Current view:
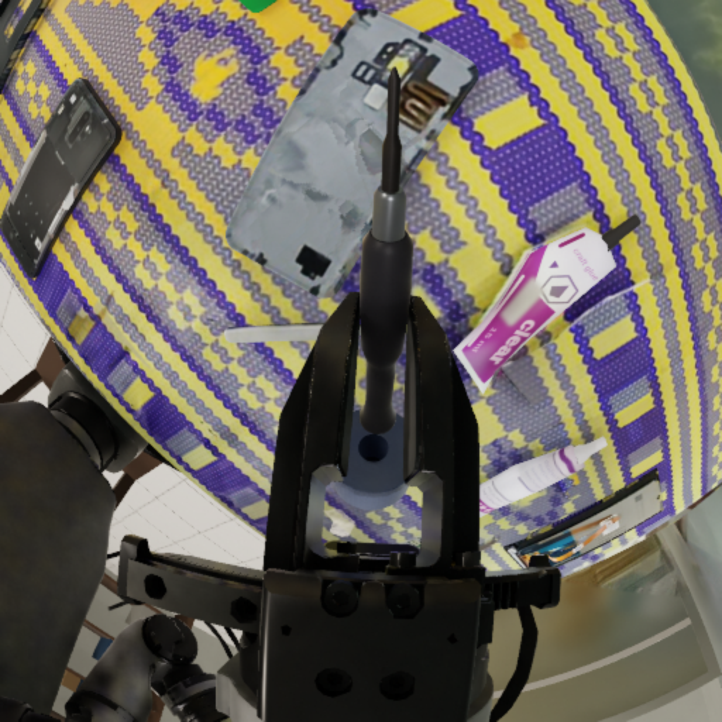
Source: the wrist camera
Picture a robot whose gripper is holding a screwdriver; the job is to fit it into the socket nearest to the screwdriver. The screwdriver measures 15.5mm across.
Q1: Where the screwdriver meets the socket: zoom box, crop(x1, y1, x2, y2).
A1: crop(270, 350, 490, 570)
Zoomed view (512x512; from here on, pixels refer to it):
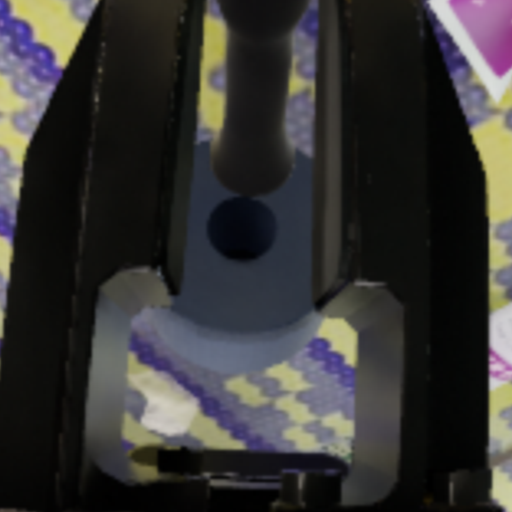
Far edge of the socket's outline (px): (245, 196)
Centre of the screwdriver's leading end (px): (252, 160)
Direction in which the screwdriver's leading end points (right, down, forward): [0.01, 0.61, 0.79]
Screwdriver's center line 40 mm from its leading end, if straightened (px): (263, 30)
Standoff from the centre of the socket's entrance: 41 mm

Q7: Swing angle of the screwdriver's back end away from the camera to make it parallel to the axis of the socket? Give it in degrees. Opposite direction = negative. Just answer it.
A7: 0

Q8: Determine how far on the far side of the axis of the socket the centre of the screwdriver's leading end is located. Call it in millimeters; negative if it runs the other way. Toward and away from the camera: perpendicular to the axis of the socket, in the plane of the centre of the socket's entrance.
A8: -4

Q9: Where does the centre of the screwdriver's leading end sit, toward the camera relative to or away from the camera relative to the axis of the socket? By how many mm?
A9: Toward, 4 mm
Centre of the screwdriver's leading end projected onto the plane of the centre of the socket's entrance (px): (243, 246)
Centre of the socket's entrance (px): (242, 228)
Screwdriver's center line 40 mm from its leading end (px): (260, 30)
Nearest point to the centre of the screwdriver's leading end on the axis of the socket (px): (250, 139)
